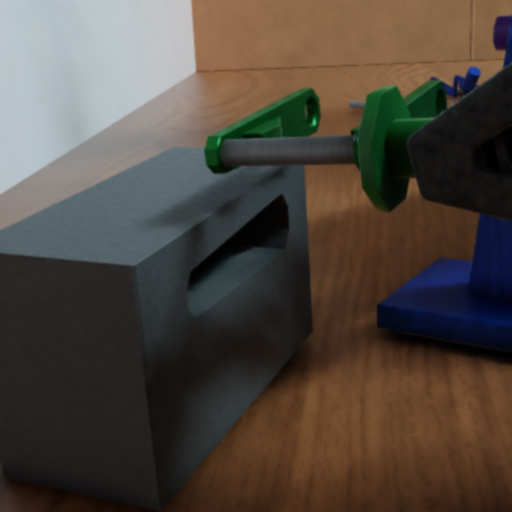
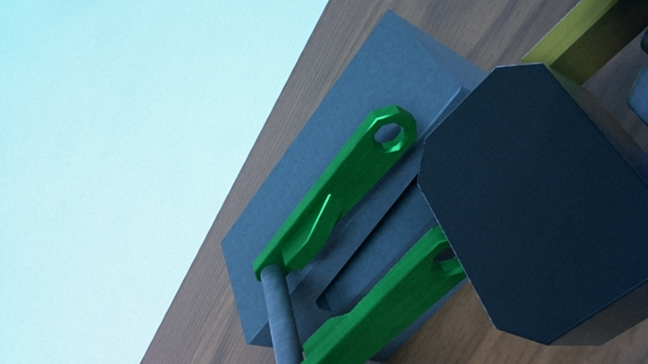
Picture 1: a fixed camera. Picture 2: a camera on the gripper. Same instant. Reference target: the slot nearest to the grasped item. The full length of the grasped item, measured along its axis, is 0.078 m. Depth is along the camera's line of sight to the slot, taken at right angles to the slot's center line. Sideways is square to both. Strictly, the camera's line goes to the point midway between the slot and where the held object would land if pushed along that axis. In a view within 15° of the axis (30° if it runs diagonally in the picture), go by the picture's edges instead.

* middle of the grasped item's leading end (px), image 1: (262, 130)
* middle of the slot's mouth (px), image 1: (244, 253)
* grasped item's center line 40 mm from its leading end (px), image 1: (394, 125)
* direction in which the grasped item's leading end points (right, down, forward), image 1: [-0.88, -0.03, 0.47]
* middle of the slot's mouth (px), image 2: (387, 239)
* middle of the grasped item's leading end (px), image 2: (325, 198)
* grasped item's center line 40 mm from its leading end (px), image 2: (364, 317)
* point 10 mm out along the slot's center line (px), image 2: (400, 262)
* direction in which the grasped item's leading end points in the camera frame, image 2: [-0.22, -0.65, 0.73]
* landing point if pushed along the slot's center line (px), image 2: (321, 188)
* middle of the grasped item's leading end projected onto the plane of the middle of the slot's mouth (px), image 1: (249, 129)

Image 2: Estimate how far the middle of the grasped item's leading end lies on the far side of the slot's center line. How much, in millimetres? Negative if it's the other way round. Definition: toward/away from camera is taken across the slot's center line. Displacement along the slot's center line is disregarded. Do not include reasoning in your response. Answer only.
-35

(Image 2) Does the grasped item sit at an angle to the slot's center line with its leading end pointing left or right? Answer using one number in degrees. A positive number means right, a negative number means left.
5

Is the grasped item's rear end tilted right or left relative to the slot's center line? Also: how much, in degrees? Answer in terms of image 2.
left, 5°

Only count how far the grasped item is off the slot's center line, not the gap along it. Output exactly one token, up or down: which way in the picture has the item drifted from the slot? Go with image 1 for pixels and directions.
up

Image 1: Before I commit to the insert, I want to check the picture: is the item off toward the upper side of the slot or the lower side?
It's off toward the upper side in the picture.
